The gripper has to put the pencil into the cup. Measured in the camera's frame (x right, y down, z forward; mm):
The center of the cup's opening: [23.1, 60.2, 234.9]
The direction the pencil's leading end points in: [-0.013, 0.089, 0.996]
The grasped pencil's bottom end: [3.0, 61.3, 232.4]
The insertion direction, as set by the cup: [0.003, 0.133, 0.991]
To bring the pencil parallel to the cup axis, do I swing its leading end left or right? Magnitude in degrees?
1° right
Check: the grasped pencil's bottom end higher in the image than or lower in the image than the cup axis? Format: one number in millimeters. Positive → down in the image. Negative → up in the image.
1.4
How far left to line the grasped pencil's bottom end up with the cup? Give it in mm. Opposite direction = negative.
-20.1
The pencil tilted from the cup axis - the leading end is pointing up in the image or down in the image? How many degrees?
3° up
